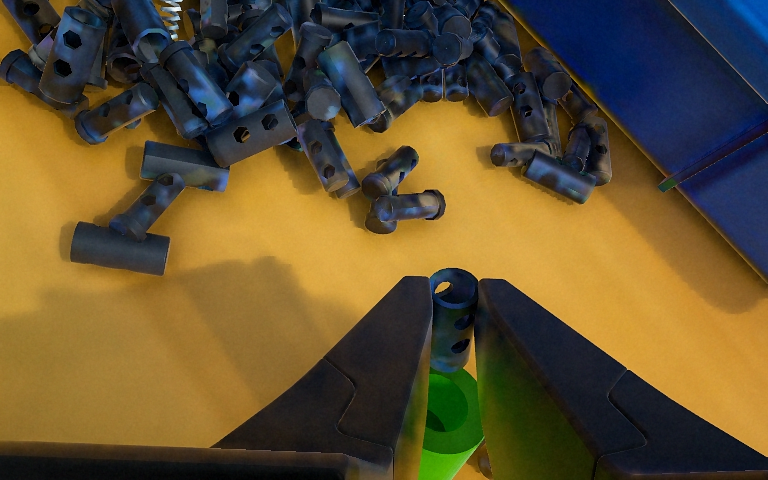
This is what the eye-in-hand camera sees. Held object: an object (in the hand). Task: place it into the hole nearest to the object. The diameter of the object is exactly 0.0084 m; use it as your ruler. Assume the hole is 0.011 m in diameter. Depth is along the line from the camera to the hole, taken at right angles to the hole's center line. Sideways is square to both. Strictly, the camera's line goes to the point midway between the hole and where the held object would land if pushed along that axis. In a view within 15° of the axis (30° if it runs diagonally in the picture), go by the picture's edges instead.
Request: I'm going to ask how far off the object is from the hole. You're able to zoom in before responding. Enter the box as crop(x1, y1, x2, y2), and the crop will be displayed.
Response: crop(350, 240, 590, 480)
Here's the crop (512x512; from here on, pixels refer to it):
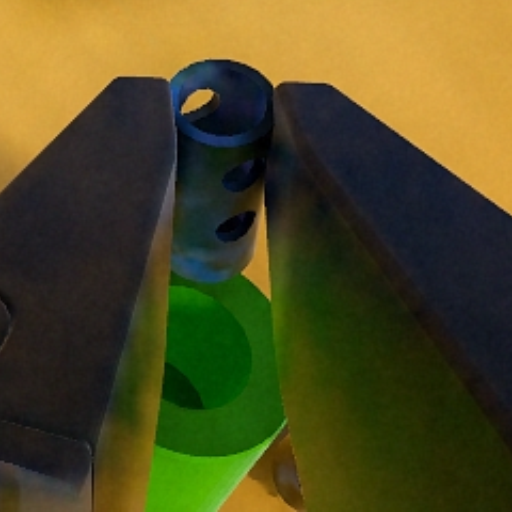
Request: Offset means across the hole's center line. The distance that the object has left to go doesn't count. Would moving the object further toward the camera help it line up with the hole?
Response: Yes
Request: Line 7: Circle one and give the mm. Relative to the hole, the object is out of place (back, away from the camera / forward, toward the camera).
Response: Back, away from the camera, 8 mm
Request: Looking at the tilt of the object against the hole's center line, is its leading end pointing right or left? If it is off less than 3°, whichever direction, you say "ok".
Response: right
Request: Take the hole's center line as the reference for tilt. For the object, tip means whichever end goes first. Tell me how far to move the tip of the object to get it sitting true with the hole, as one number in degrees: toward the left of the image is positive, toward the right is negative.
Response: 13°
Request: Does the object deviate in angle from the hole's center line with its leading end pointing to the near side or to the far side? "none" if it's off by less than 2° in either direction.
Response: far side
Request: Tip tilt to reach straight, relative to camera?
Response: 8° toward the camera.
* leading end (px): (204, 241)
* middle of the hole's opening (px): (187, 345)
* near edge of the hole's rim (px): (156, 395)
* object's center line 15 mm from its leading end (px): (218, 127)
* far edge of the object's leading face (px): (225, 205)
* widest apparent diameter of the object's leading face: 103 px
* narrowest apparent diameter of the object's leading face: 84 px
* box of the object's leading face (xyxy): [153, 200, 255, 285]
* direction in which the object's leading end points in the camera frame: [-0.01, 0.70, 0.72]
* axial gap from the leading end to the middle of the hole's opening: 2 mm
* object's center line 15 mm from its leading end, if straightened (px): (271, 130)
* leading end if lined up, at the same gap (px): (197, 329)
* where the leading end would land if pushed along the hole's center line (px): (194, 258)
